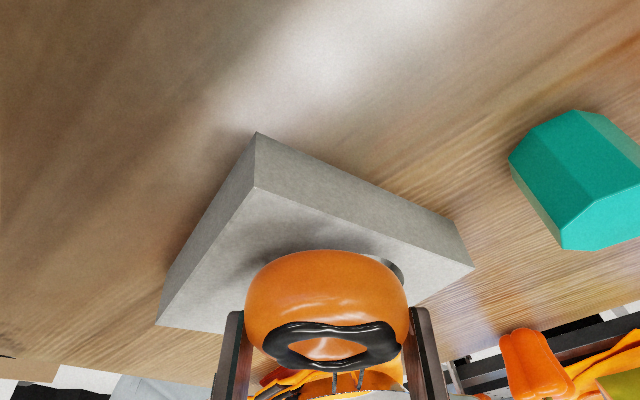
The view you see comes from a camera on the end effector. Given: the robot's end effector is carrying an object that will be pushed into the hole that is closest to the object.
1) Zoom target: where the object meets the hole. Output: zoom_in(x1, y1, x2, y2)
zoom_in(150, 80, 470, 400)
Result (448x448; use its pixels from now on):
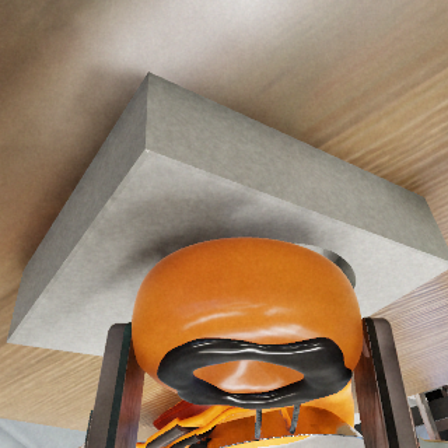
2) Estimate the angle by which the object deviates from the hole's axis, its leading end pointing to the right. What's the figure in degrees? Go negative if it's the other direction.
6
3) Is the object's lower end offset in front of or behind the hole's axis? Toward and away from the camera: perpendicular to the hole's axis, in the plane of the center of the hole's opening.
in front
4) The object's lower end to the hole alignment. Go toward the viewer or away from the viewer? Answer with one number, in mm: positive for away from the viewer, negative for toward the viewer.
24.8
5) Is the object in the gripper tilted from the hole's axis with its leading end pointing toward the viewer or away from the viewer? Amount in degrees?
1° toward
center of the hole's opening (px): (265, 294)
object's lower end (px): (246, 286)
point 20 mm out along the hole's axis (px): (274, 353)
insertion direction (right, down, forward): [-0.10, -0.73, 0.67]
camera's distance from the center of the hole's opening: 16.5 cm
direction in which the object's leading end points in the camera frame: [-0.01, -0.75, 0.66]
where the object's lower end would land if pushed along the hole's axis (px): (243, 257)
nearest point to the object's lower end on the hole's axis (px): (269, 321)
